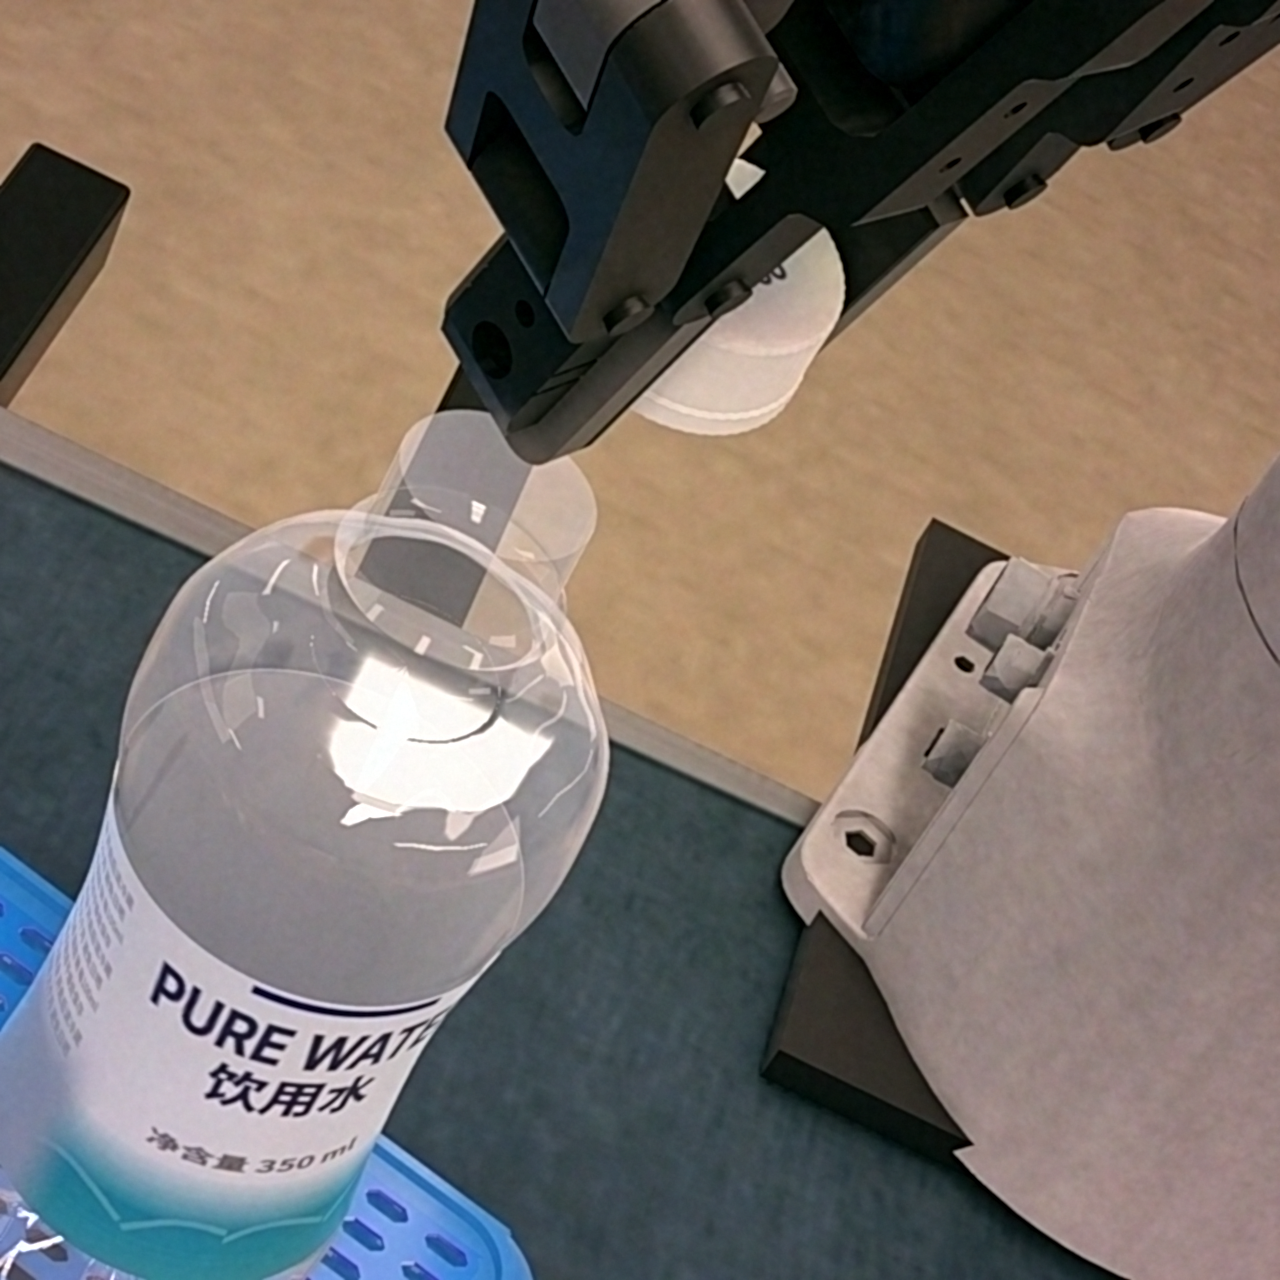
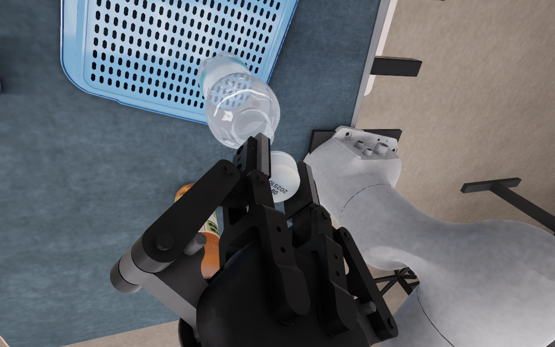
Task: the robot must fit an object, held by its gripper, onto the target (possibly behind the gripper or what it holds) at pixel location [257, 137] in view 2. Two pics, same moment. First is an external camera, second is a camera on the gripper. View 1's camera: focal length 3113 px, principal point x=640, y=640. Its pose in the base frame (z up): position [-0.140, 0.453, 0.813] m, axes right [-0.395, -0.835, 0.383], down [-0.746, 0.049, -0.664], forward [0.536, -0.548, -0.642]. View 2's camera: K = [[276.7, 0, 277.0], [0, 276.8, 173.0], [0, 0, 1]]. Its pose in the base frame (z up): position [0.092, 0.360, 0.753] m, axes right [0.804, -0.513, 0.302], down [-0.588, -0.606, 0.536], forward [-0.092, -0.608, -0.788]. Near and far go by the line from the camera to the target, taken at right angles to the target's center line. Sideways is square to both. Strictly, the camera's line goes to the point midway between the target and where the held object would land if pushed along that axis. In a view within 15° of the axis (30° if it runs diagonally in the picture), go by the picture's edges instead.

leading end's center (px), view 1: x=676, y=327
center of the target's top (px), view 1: x=499, y=484
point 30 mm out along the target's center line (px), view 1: x=594, y=297
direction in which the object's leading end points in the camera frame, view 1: [-0.39, 0.54, 0.75]
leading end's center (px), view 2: x=273, y=171
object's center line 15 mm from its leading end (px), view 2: x=276, y=185
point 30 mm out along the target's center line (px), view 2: x=269, y=159
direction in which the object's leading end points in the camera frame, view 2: [-0.15, -0.58, 0.80]
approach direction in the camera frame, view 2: [-0.30, -0.54, 0.79]
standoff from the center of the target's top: 28.2 mm
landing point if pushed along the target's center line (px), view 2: x=262, y=150
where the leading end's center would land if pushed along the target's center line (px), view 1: x=584, y=499
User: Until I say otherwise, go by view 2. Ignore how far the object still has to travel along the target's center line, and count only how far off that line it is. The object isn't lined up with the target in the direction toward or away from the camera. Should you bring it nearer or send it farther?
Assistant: Nearer
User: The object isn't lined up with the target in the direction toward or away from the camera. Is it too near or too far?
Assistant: Too far
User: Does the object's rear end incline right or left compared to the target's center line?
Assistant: left
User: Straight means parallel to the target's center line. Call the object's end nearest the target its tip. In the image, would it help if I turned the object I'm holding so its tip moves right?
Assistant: No
